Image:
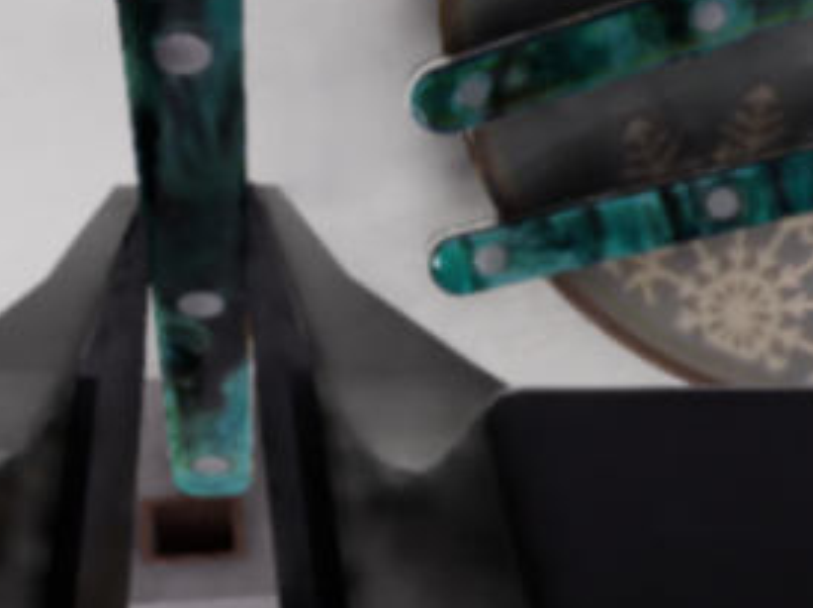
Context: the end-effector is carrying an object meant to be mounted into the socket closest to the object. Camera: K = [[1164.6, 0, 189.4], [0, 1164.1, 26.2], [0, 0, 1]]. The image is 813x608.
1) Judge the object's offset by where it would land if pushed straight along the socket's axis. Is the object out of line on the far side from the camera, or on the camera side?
On the far side from the camera, 2 mm.
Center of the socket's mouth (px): [192, 527]
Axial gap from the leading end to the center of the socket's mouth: 15 mm
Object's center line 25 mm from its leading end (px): [209, 404]
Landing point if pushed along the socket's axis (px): [216, 516]
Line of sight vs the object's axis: 24.3 deg
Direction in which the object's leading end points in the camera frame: [0.04, 0.71, 0.70]

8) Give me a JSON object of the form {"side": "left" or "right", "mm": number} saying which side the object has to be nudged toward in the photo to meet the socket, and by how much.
{"side": "left", "mm": 5}
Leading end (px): [214, 476]

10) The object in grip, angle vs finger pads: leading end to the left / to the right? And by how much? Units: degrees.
Right, 1.2 deg
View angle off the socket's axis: 22.7 deg
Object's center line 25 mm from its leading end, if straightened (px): [208, 403]
